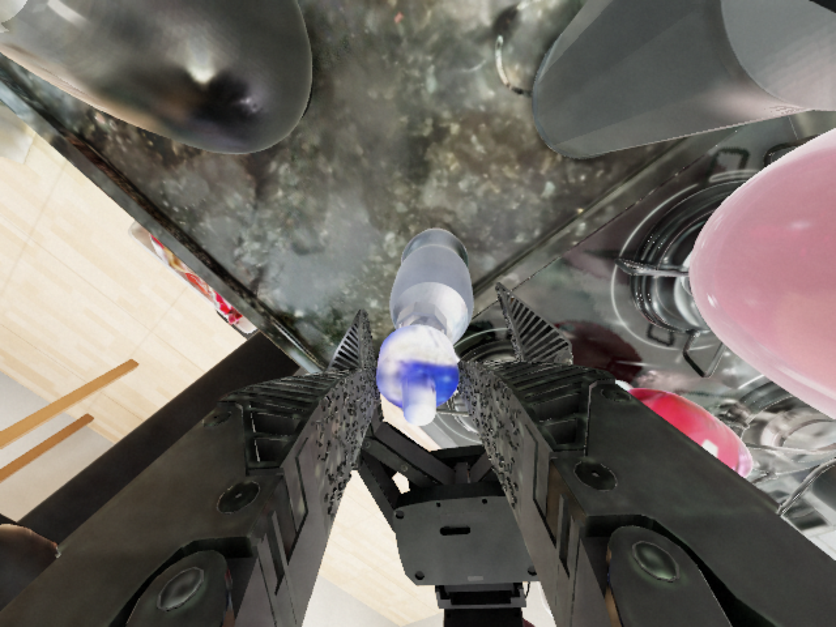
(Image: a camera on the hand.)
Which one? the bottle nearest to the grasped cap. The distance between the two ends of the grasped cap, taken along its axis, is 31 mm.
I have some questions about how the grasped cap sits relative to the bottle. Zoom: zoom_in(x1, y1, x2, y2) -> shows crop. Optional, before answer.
zoom_in(340, 290, 510, 460)
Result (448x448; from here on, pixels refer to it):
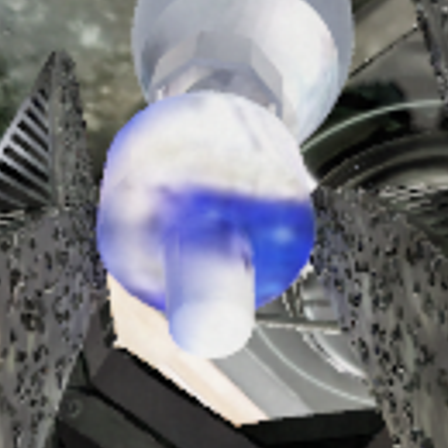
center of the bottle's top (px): x=213, y=121
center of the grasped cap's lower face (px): x=204, y=176
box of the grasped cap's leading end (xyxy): [104, 88, 302, 255]
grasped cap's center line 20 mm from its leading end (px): x=207, y=265
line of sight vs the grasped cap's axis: 34°
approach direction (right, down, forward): [0.07, -0.40, 0.91]
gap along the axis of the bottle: 17 mm
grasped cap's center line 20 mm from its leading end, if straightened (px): x=192, y=260
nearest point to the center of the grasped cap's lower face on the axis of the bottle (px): x=206, y=175
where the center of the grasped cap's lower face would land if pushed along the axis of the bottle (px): x=211, y=122
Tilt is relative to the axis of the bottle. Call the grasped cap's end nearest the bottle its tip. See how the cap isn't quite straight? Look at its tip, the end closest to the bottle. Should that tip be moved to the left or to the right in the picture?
Right
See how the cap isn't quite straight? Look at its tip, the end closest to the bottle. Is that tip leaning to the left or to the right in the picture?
Left
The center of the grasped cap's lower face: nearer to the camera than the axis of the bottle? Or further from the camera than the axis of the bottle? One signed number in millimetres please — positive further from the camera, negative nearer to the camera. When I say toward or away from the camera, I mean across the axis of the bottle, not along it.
0
